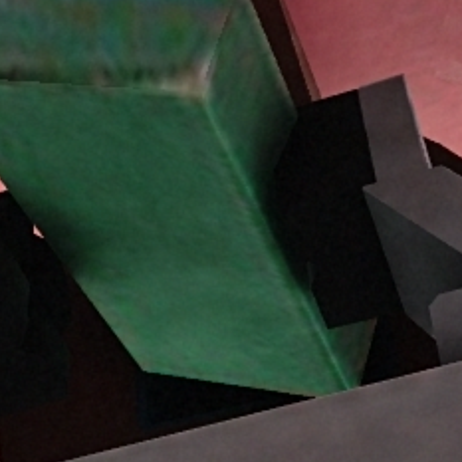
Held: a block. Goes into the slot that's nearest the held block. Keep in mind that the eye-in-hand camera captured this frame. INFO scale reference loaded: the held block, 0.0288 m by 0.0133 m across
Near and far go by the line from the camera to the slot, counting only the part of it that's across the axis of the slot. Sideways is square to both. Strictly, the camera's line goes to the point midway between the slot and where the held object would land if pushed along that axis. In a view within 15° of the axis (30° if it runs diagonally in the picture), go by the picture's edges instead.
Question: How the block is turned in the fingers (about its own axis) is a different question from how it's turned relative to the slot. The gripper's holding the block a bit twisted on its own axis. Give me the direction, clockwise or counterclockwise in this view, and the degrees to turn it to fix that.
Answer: Counterclockwise, 24°

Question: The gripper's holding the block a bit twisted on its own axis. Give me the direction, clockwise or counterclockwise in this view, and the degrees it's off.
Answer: Clockwise, 24°

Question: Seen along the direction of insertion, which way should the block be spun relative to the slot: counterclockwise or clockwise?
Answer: It should be spun counterclockwise.
